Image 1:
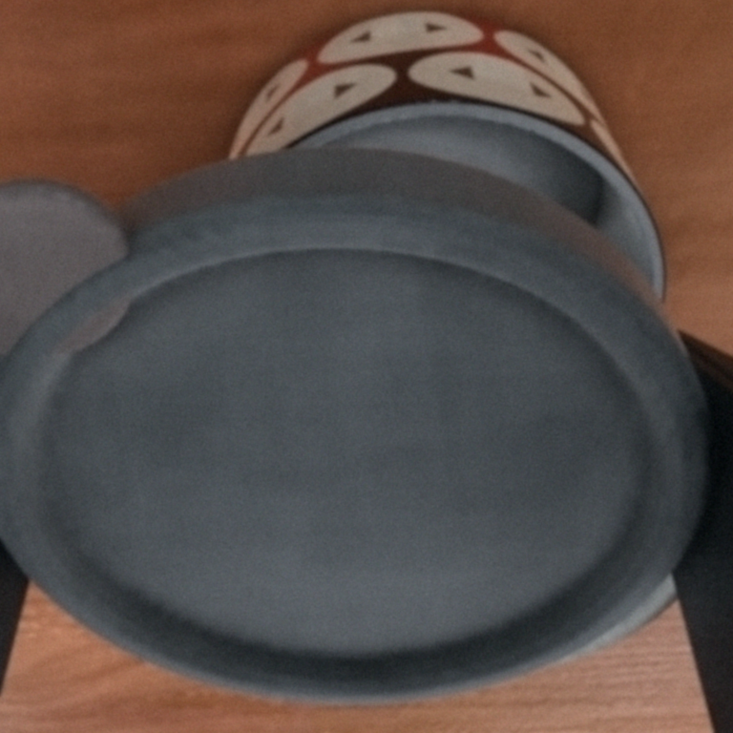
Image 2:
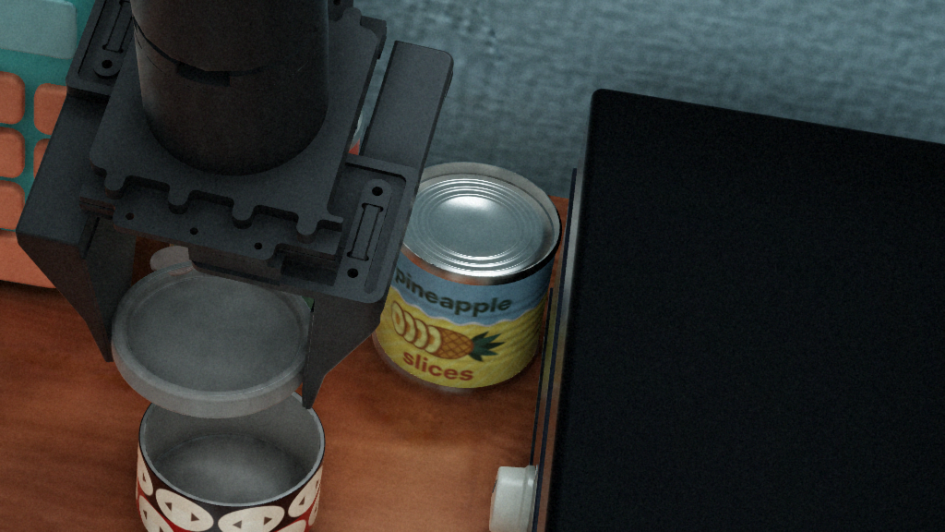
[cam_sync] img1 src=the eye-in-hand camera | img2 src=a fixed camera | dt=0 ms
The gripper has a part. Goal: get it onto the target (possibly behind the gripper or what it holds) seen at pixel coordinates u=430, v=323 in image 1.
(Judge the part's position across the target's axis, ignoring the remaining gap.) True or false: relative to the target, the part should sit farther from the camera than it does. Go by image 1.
True
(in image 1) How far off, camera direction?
8.5 mm too close to the camera.
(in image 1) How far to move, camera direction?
8.5 mm away from the camera.
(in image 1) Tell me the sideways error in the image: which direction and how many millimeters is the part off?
Left, 10.5 mm
